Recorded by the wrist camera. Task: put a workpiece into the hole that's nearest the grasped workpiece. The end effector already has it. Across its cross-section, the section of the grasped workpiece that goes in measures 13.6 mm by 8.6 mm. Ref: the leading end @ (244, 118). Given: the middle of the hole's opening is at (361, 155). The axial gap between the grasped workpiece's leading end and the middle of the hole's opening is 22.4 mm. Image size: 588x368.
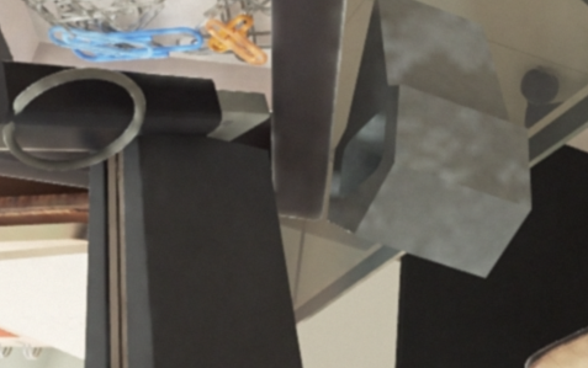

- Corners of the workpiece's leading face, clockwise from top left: (219, 119), (264, 91), (271, 116), (225, 143)
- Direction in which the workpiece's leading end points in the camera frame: [0.76, 0.10, 0.64]
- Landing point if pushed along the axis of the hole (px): (366, 159)
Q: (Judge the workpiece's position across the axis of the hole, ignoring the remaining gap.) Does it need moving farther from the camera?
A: Yes.
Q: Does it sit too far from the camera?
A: No.
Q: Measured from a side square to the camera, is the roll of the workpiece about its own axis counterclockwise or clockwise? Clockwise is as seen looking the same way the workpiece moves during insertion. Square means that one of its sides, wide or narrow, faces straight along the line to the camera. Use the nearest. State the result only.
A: Counterclockwise
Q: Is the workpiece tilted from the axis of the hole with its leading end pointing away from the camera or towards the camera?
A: Away
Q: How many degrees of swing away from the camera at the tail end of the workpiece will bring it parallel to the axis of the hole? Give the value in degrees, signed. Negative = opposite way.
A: 32
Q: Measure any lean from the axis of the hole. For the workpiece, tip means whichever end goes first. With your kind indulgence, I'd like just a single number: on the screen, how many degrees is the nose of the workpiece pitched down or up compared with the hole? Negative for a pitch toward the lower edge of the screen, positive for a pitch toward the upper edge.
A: +11°
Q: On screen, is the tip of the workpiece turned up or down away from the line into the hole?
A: up
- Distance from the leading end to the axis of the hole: 2.7 mm
